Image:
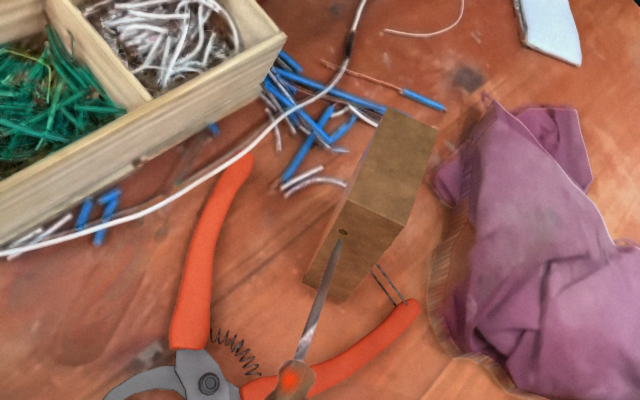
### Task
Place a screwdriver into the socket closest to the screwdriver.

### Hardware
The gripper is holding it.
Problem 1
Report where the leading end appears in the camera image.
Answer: [340, 240]
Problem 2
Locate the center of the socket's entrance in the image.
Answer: [343, 232]
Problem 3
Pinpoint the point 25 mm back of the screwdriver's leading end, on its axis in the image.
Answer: [325, 282]
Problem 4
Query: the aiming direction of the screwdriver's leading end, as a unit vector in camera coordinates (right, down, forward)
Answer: [0.27, -0.69, 0.67]
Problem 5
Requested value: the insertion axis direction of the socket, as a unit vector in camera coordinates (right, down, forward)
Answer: [0.36, -0.76, 0.55]
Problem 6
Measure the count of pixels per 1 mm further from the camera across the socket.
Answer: 1.1
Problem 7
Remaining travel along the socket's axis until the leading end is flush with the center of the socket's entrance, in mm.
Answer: 7 mm
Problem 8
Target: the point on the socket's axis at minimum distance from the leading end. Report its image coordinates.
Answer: [338, 243]
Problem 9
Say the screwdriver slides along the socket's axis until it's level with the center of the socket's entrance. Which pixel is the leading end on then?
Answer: [345, 229]
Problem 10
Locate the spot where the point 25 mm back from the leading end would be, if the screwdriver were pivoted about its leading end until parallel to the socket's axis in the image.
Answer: [321, 285]
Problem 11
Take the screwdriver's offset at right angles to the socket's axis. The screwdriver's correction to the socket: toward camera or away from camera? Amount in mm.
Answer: Away from camera, 3 mm.
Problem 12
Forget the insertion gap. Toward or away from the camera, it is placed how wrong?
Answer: Too much toward the camera
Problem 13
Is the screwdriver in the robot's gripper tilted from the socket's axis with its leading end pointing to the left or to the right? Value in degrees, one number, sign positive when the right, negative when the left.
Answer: -3
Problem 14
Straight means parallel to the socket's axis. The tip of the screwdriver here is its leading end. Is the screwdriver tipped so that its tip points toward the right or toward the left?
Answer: Its tip points toward the left.
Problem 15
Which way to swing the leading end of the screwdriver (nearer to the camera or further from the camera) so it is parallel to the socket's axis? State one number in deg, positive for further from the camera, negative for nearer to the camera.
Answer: -9
